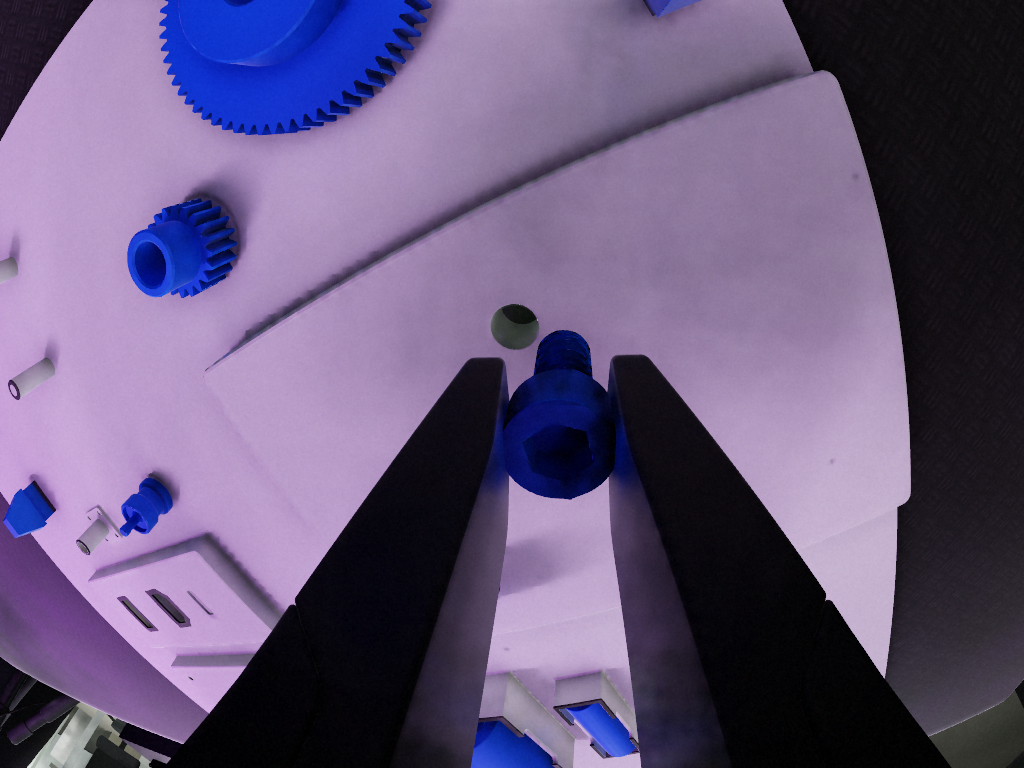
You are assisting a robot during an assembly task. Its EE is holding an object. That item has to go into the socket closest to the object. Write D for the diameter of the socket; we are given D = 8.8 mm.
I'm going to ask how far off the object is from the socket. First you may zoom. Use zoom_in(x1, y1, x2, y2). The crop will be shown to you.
zoom_in(470, 250, 690, 470)
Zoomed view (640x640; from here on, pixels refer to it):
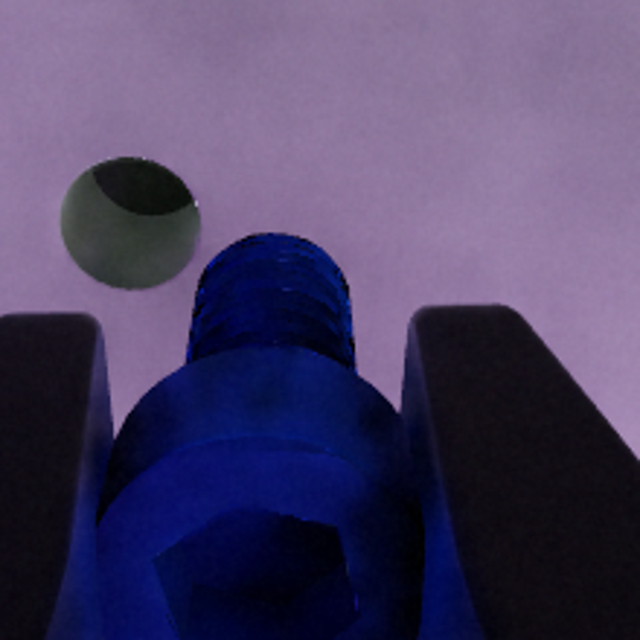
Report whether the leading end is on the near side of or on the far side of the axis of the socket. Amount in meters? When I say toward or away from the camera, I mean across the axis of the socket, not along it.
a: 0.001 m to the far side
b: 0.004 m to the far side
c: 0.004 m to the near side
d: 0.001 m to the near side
c
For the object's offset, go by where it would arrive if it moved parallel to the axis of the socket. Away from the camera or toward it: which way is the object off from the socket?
toward
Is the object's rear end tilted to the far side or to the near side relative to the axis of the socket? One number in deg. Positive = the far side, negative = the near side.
-1
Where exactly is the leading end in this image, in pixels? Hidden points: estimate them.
[272, 302]
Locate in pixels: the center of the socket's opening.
[129, 224]
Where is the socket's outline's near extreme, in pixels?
[140, 159]
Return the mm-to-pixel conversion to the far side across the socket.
14.4
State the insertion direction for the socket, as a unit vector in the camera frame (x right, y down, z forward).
[0.11, -0.45, 0.89]
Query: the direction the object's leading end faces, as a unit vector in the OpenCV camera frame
[0.12, -0.44, 0.89]
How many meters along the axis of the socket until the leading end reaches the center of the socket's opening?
0.017 m
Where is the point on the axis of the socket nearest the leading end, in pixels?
[95, 334]
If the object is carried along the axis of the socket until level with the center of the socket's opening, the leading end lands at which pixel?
[278, 195]
